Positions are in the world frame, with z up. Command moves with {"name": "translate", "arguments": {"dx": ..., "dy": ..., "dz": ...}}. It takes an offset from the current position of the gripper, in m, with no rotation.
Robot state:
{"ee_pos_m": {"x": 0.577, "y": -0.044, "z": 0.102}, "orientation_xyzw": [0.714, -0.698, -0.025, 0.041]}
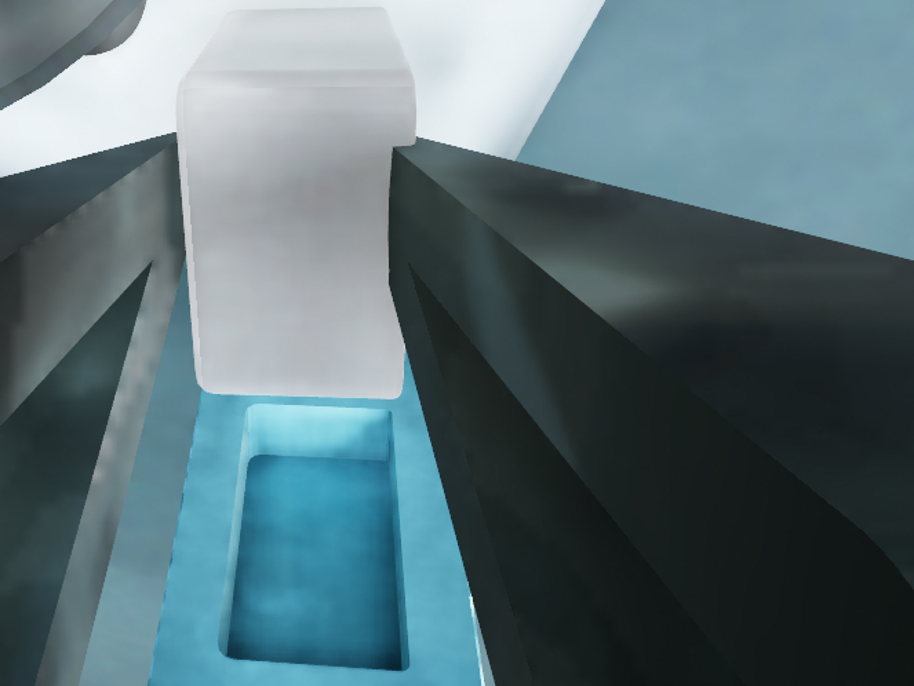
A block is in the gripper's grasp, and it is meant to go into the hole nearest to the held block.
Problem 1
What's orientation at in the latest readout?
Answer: [0.714, -0.698, -0.025, 0.041]
